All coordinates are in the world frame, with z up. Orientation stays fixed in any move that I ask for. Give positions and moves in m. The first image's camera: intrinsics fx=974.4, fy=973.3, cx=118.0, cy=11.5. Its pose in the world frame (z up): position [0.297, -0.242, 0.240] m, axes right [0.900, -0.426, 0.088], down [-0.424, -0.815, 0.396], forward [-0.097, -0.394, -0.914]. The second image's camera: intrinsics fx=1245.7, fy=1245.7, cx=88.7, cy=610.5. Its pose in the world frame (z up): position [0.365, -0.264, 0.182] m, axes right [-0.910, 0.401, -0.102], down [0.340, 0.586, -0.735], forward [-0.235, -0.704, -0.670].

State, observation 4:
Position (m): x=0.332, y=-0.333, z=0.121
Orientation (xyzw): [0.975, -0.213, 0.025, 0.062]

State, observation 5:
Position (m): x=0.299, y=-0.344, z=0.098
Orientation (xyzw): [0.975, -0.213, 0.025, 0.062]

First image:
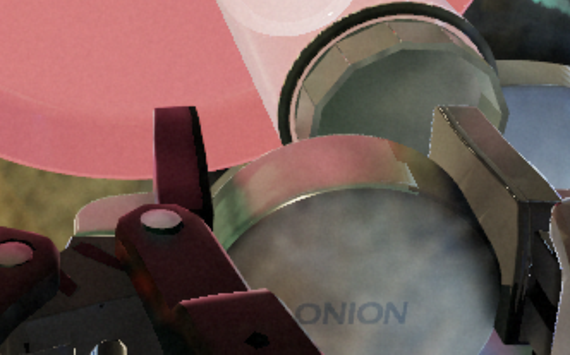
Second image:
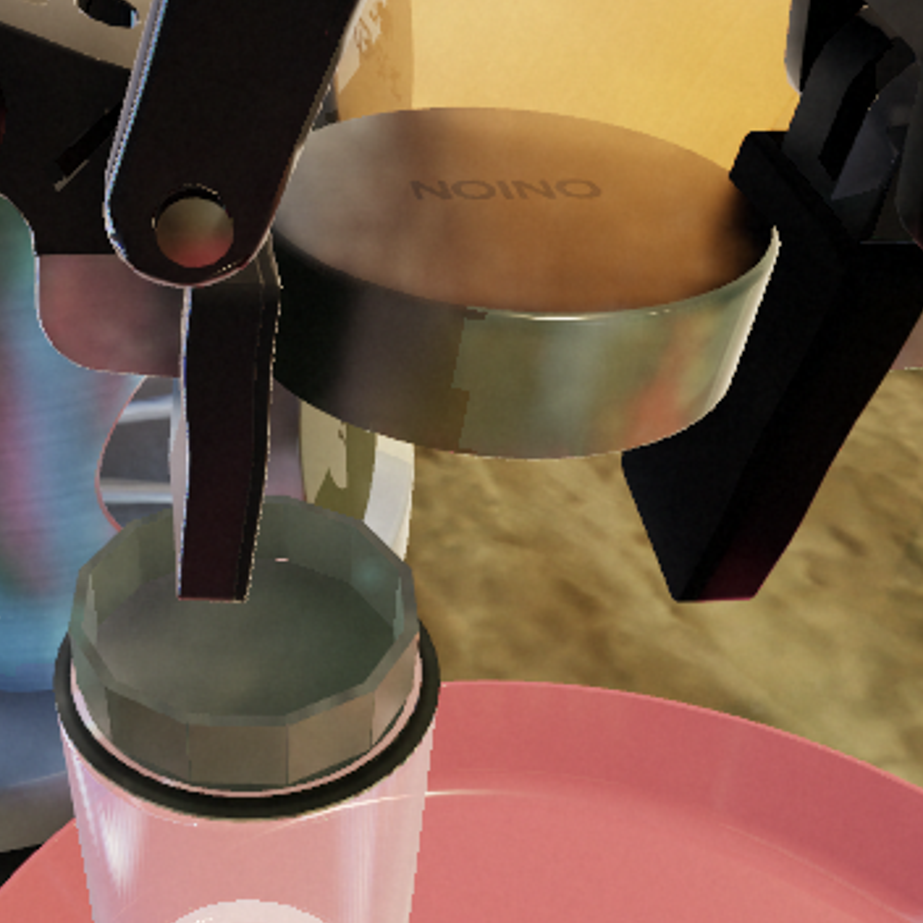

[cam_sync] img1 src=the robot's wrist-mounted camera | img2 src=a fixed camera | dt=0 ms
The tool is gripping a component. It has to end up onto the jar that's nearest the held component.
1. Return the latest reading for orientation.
[0.975, -0.213, 0.025, 0.062]
